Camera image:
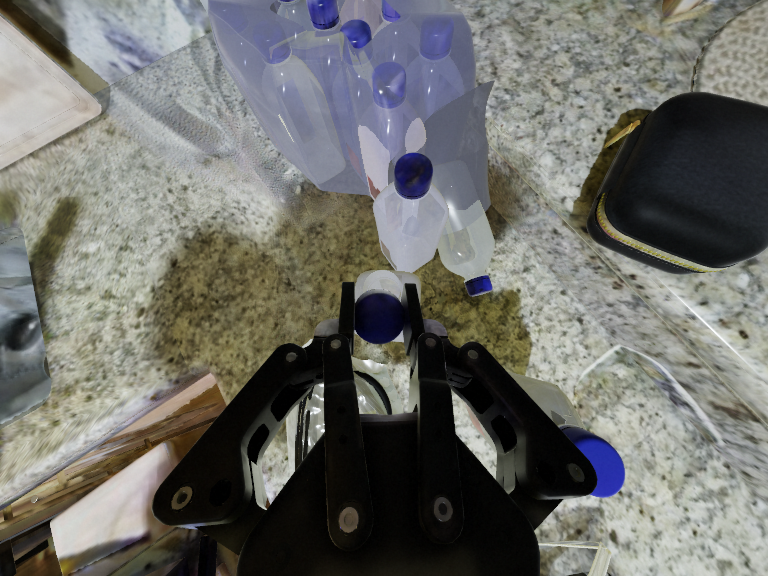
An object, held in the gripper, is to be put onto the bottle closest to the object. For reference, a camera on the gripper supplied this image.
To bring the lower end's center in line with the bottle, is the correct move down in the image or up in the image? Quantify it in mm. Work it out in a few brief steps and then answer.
Lower end at (377, 312), bottle at (382, 288)
Gap along the axis ≈ 9.1 mm
Pushed straight on, it lands at (378, 313)
Its miss has a component of 25.9 px down in the image
Scale that way ≈ 1.45 px/mm
Offset = 25.9 / 1.45 = 17.9 mm
So: up, 17.9 mm
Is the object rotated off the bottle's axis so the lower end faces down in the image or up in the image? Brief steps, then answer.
Lower end at (377, 312)
20 mm back along its center line: (379, 321)
If it were straight, that would be at (374, 307)
The difference has a component of 14.3 px down in the image
At about 1.81 px/mm, that's 14.3 / 1.81 = 7.9 mm
Its upper end leans asin(7.9 / 20) = 23° that way, so its lower end points up in the image
So: up
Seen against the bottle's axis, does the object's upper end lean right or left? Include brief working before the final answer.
Lower end at (377, 312)
20 mm back along its center line: (379, 321)
If it were straight, that would be at (374, 307)
The difference has a component of 4.9 px right
At about 1.81 px/mm, that's 4.9 / 1.81 = 2.7 mm
Its upper end leans asin(2.7 / 20) = 8° that way, so its lower end points left
So: right
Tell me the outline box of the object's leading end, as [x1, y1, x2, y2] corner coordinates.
[353, 288, 401, 335]
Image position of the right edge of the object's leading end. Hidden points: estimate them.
(401, 311)
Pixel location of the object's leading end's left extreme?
(353, 313)
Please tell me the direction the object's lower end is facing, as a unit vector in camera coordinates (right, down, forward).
[-0.08, -0.17, 0.98]
